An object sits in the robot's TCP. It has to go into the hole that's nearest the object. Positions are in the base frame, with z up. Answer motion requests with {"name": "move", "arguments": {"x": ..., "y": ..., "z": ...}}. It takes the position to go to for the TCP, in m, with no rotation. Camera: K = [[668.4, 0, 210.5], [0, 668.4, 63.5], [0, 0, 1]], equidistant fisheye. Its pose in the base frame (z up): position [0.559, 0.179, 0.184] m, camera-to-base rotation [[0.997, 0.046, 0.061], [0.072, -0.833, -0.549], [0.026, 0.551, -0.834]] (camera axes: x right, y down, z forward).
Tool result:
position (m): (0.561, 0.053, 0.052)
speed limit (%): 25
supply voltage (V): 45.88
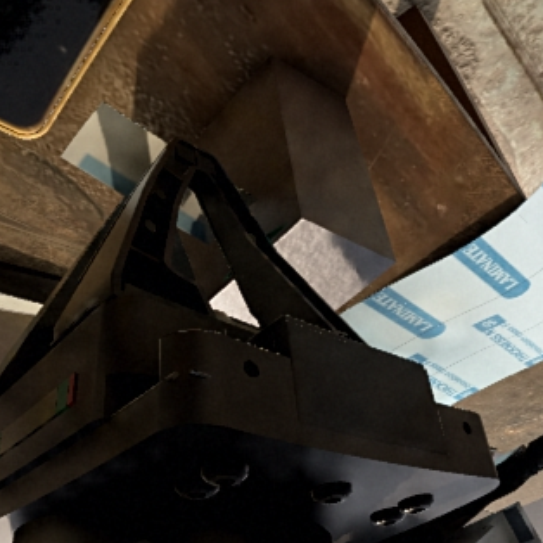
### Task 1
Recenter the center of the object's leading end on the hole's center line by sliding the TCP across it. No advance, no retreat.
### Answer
{"name": "move", "arguments": {"x": 0.564, "y": 0.058, "z": 0.067}}
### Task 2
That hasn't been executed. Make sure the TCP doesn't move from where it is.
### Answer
{"name": "move", "arguments": {"x": 0.561, "y": 0.053, "z": 0.052}}
